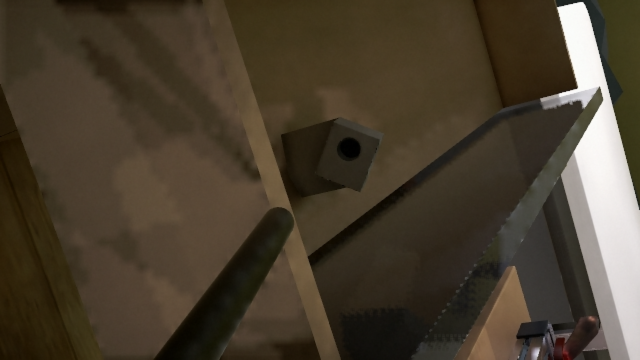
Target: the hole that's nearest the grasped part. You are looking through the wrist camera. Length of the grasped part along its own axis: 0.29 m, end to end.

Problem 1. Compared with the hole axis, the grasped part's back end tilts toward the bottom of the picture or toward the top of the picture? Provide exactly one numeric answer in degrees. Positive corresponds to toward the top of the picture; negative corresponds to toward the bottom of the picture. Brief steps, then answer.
Leading end at (278, 222)
50 mm back along its center line: (239, 279)
If it were straight, that would be at (229, 275)
The difference has a component of 4.1 px toward the bottom of the picture
At about 4.05 px/mm, that's 4.1 / 4.05 = 1.0 mm
Its back end leans asin(1.0 / 50) = 1° that way, so its leading end points toward the top of the picture
=> -1

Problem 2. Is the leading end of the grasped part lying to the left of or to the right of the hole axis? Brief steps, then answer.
Leading end at (278, 222), hole at (348, 149)
Gap along the axis ≈ 178.3 mm
Pushed straight in, it lands at (351, 144)
Its miss has a component of 2.9 px right
Scale that way ≈ 1.74 px/mm
Offset = 2.9 / 1.74 = 1.7 mm
=> right

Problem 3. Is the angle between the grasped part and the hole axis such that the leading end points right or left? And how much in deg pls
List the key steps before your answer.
Leading end at (278, 222)
50 mm back along its center line: (239, 279)
If it were straight, that would be at (229, 275)
The difference has a component of 10.3 px right
At about 4.09 px/mm, that's 10.3 / 4.09 = 2.5 mm
Its back end leans asin(2.5 / 50) = 3° that way, so its leading end points left
=> 3 deg left

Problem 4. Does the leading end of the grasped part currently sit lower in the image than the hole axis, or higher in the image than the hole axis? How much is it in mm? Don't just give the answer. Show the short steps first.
Leading end at (278, 222), hole at (348, 149)
Gap along the axis ≈ 178.3 mm
Pushed straight in, it lands at (351, 144)
Its miss has a component of 4.6 px toward the top of the picture
Scale that way ≈ 1.74 px/mm
Offset = 4.6 / 1.74 = 2.6 mm
=> 2.6 mm higher

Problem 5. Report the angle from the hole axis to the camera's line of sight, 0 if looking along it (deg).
11

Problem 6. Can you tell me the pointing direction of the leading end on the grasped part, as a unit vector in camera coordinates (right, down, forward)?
[0.12, -0.21, 0.97]
